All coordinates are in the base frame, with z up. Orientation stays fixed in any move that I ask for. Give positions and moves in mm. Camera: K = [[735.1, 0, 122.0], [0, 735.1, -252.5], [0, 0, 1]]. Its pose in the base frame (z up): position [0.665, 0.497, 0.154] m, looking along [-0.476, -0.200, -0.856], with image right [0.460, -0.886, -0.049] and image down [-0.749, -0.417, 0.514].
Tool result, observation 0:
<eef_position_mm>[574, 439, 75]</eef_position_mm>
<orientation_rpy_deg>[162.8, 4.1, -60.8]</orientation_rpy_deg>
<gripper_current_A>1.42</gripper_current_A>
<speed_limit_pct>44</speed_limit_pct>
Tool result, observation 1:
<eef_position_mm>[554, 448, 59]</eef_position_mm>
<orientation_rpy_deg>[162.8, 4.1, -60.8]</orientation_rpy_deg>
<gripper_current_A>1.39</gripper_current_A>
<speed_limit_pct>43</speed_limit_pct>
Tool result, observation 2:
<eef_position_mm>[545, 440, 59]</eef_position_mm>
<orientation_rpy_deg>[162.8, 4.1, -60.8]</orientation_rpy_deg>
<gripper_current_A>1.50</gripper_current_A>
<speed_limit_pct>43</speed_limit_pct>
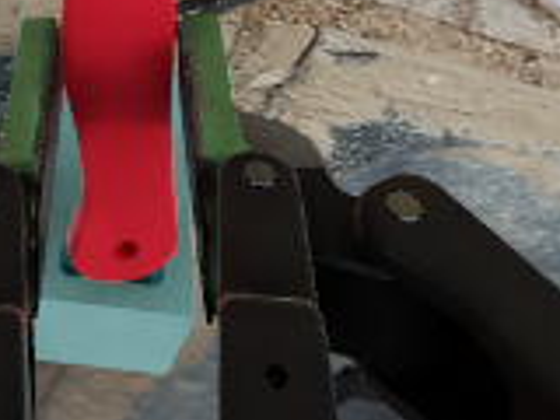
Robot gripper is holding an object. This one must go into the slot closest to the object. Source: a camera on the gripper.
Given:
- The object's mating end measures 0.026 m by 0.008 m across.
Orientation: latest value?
[162.8, 4.1, -60.8]
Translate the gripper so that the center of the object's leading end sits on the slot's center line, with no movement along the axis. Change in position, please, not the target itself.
[0, 1, -7]
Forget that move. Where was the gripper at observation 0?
[574, 439, 75]
